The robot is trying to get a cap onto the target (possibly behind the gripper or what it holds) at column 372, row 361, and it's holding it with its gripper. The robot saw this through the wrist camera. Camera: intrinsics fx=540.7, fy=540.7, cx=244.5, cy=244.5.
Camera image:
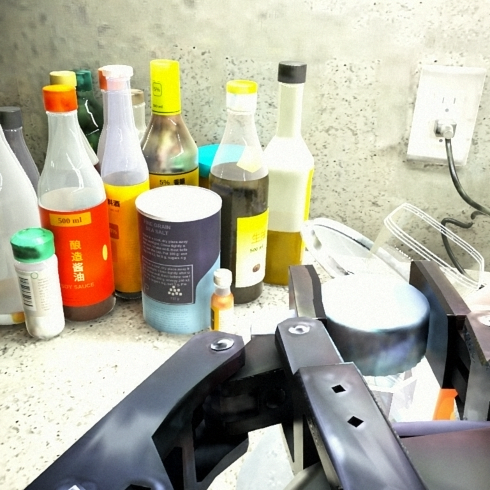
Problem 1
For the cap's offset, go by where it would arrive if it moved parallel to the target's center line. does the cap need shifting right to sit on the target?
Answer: yes

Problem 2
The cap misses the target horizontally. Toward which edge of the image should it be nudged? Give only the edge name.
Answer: right

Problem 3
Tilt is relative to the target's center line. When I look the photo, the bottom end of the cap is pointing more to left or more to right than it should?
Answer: right
